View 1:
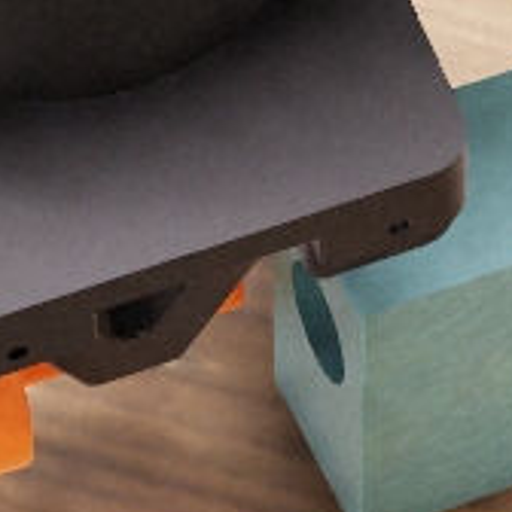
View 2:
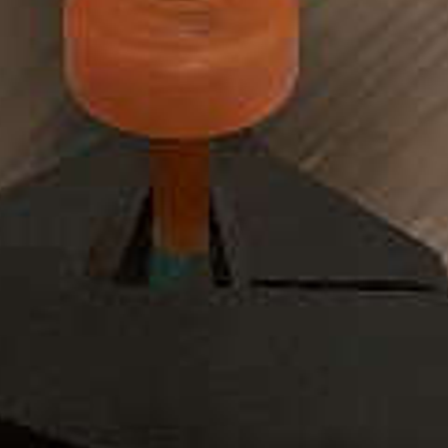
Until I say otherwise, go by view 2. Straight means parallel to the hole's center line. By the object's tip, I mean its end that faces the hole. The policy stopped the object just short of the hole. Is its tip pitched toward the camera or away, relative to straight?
Its tip is pitched away from the camera.
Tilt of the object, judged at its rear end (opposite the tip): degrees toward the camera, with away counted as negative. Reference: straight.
2°
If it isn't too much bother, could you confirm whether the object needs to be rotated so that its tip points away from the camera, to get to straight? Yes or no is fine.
No
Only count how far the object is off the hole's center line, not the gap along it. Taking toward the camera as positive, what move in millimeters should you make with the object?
-6.4 mm
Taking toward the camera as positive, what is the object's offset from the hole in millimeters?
6.4 mm
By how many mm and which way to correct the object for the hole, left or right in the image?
8.1 mm left
